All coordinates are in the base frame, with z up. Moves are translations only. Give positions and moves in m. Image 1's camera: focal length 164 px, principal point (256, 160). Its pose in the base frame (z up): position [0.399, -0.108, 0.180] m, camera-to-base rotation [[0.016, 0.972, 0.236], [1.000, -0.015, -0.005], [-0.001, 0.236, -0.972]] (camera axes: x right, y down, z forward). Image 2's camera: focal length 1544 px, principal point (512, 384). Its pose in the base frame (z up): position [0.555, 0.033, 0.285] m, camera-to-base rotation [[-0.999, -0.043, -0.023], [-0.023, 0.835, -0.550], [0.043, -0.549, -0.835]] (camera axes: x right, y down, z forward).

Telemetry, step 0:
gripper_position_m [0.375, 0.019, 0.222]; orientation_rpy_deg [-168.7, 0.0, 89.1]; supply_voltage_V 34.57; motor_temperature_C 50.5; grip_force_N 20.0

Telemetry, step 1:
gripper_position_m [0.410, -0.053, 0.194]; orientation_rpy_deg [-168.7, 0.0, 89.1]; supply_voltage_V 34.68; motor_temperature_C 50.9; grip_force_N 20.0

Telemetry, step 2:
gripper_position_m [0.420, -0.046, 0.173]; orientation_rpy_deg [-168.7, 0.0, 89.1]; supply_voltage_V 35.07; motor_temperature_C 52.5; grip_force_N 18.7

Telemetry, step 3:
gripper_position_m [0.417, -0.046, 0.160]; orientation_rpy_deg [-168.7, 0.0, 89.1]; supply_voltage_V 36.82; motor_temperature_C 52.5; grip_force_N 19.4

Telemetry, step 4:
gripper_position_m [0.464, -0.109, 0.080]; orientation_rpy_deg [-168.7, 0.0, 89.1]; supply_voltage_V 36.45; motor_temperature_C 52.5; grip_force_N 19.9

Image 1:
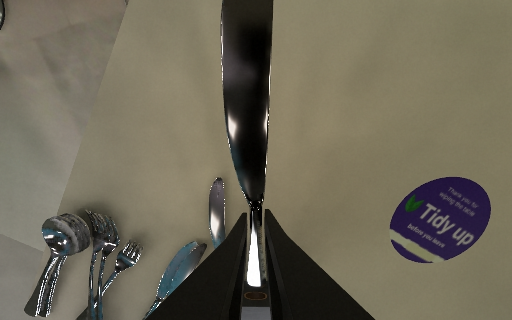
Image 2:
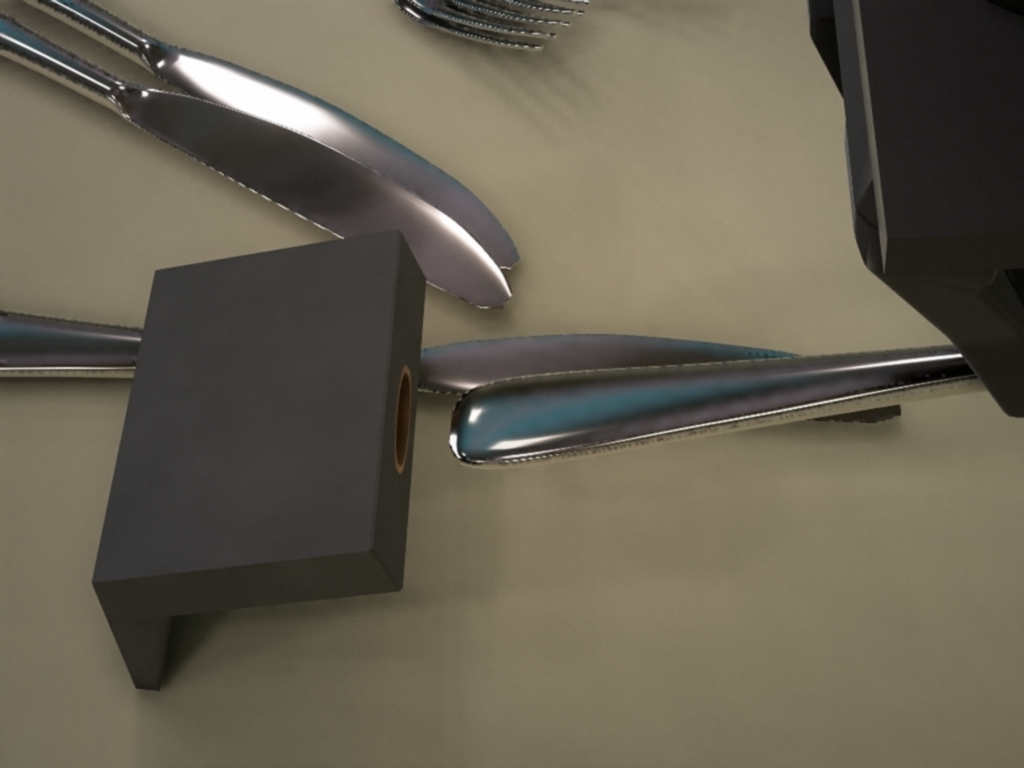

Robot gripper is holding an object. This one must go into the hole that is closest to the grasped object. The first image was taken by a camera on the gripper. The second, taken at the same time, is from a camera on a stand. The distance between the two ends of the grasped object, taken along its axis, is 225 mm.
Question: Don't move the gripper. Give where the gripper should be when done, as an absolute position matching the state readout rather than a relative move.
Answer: [0.464, -0.109, 0.080]
